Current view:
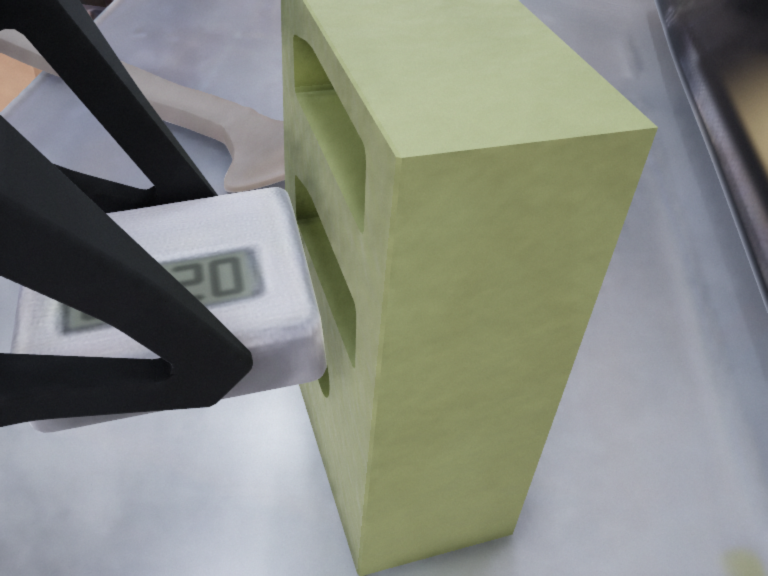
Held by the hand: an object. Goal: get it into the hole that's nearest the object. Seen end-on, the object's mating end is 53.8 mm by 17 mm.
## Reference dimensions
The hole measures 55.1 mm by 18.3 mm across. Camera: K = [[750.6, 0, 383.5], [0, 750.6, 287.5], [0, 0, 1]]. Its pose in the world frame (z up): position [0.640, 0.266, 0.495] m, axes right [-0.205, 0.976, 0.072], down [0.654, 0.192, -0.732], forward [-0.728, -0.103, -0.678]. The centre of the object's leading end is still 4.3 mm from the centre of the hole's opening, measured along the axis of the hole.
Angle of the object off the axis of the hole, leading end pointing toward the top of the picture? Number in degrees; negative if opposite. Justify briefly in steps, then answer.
Leading end at (305, 266)
50 mm back along its center line: (75, 308)
If it were straight, that would be at (69, 303)
The difference has a component of 6.0 px toward the bottom of the picture
At about 4.75 px/mm, that's 6.0 / 4.75 = 1.3 mm
Its rear end leans asin(1.3 / 50) = 1° that way, so its leading end points toward the top of the picture
So: 1
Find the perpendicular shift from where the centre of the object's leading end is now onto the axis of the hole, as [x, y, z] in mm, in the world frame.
[-1.6, -0.9, 0.5]
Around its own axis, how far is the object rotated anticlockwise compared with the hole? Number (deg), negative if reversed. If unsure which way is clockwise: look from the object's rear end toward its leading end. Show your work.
Across its leading end, its midline runs from (302, 238) to (309, 292)
Matched to the hole, that would run from (302, 238) to (309, 292)
So it's rolled about 0°
So: 0
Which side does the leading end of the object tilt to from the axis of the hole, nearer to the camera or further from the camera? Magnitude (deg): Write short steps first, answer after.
If it were straight, the object would be seen about 80° from end-on
It's seen about 87° from end-on
Its rear end leans 87 - 80 = 7° further from the camera, so its leading end points nearer to the camera
So: nearer, 7°
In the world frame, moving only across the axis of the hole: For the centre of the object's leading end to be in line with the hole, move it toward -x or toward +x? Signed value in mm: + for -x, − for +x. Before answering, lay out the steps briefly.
Move toward the bottom of the picture ≈ -1.6 mm, along [0.58, 0.33, -0.74]
Move further from the camera ≈ 1.0 mm, along [-0.65, -0.37, -0.67]
x: -1.6 × 0.58 + 1.0 × -0.65 = -1.6 mm
So: 1.6
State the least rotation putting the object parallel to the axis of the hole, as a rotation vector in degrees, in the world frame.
[-5, -3, 4]
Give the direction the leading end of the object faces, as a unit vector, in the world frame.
[-0.43, 0.90, 0.10]
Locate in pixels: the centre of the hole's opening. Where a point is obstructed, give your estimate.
(322, 257)
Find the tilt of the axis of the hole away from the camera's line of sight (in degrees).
78°
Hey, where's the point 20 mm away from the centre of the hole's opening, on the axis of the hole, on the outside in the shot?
(234, 270)
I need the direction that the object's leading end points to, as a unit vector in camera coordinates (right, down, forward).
[0.97, -0.18, 0.15]
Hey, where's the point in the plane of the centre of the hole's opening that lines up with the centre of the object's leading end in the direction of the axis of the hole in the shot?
(324, 263)
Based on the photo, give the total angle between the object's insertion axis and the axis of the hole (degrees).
7°
